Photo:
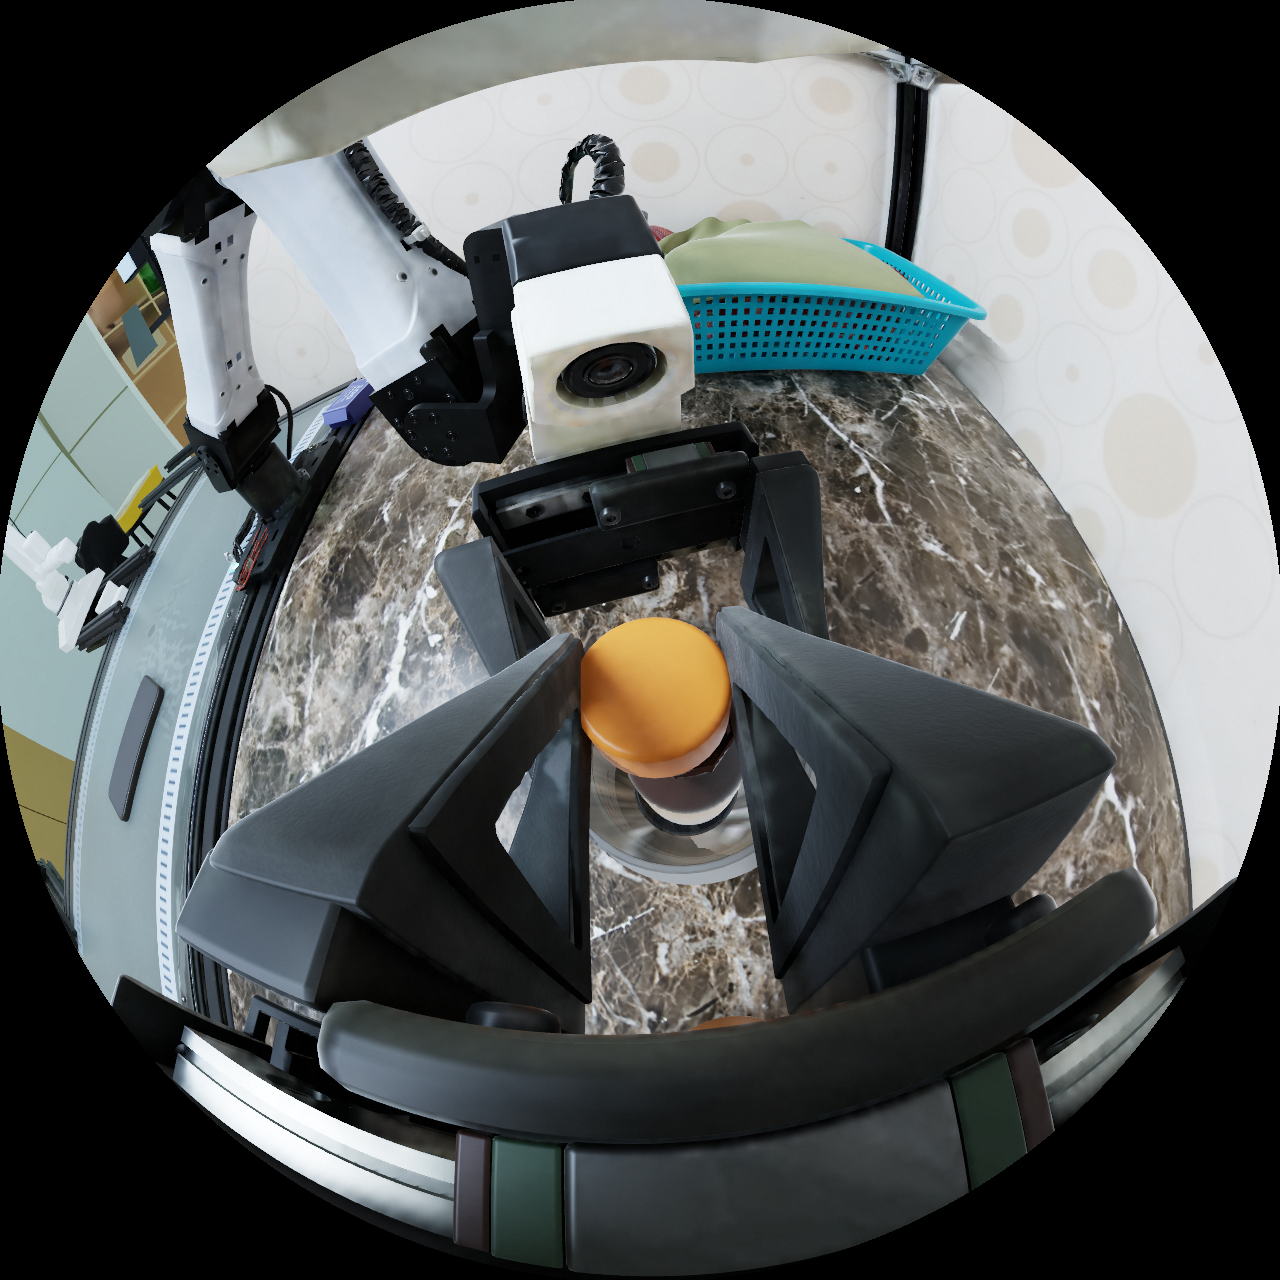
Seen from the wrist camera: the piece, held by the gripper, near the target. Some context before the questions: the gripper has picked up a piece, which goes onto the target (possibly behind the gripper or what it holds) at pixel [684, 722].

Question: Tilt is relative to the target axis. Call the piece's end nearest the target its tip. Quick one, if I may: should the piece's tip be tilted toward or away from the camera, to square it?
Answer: Away

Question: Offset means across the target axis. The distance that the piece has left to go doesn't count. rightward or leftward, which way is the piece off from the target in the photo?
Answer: leftward

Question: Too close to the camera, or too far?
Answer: Too close.

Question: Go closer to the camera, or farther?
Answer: Farther.

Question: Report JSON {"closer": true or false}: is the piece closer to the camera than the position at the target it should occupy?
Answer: {"closer": true}
